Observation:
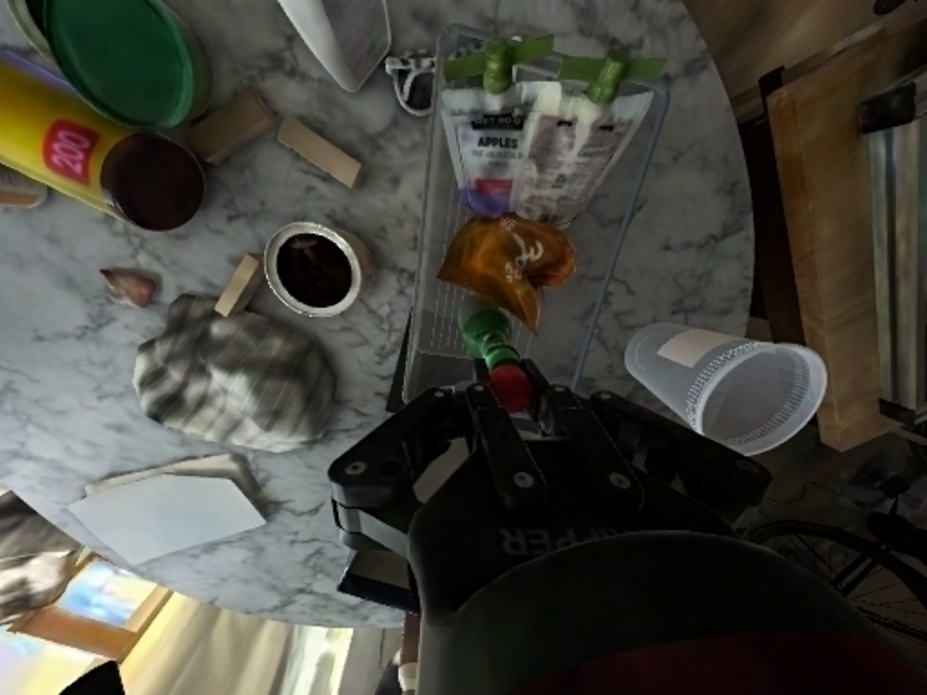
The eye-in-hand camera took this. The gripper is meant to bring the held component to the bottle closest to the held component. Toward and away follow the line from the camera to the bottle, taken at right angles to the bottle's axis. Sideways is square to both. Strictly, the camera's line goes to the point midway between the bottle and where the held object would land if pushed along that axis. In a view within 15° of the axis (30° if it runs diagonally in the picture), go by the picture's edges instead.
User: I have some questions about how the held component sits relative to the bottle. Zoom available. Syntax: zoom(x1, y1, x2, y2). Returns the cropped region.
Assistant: zoom(410, 290, 600, 480)
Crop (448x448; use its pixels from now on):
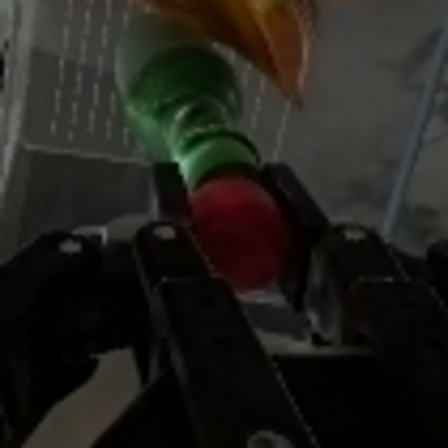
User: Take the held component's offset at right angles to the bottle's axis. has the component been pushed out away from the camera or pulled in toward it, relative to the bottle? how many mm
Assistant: pulled in toward the camera, 3.1 mm
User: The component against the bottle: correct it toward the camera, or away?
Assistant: away
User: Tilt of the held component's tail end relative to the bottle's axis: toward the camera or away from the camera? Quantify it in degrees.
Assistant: 0°
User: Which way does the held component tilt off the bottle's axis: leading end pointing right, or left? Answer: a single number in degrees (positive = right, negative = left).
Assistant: 0
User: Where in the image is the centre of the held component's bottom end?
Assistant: (227, 222)
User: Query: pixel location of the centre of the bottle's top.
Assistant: (231, 196)
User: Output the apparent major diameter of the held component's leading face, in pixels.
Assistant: 100 px
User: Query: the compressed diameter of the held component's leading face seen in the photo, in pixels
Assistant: 86 px
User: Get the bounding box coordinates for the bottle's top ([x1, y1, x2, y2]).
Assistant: [192, 160, 270, 231]
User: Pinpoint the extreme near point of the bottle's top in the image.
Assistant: (215, 164)
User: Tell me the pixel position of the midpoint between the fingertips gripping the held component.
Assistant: (216, 195)
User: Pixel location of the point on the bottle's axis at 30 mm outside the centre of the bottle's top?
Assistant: (259, 252)
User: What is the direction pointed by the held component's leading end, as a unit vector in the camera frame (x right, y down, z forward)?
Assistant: [-0.06, -0.33, 0.94]
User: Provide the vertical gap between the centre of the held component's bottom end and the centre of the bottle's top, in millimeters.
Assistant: 17.2 mm
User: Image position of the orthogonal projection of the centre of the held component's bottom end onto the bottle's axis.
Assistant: (246, 226)
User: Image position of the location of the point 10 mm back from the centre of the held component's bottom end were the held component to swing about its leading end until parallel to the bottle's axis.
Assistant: (236, 242)
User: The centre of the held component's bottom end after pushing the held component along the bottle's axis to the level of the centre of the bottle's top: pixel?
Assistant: (213, 193)
